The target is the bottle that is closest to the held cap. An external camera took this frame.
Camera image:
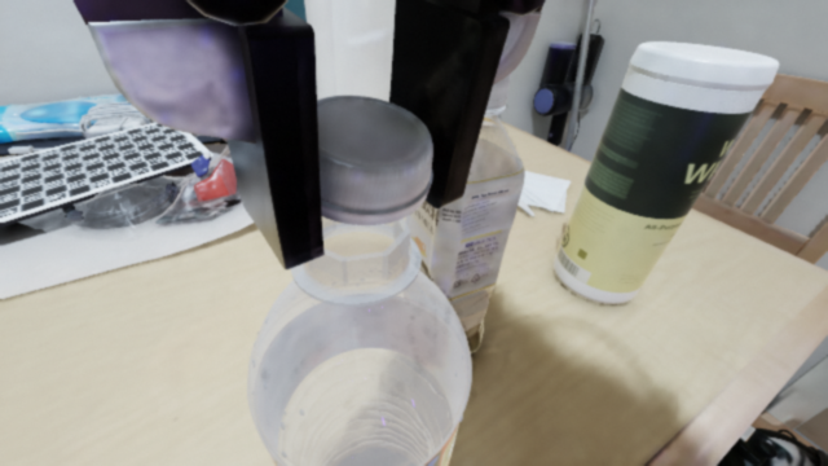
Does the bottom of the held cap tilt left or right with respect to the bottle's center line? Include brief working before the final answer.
Bottom at (360, 176)
10 mm back along its center line: (365, 134)
If it were straight, that would be at (358, 128)
The difference has a component of 6.5 px right
At about 5.45 px/mm, that's 6.5 / 5.45 = 1.2 mm
Its rear end leans asin(1.2 / 10) = 7° that way, so its bottom points left
Answer: Left

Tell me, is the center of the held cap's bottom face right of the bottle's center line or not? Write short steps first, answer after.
Bottom at (360, 176), bottle at (356, 225)
Gap along the axis ≈ 11.8 mm
Pushed straight on, it lands at (362, 223)
Its miss has a component of 6.1 px right
Scale that way ≈ 4.52 px/mm
Offset = 6.1 / 4.52 = 1.3 mm
Answer: Yes

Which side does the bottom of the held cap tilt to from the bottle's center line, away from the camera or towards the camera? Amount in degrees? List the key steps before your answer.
If it were straight, the held cap would be seen about 63° from end-on
It's seen about 49° from end-on
Its rear end leans 63 - 49 = 14° towards the camera, so its bottom points away from the camera
Answer: Away, 14°
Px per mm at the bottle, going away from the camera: 2.6
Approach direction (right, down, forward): [-0.05, 0.80, 0.59]
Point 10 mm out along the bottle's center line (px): (354, 185)
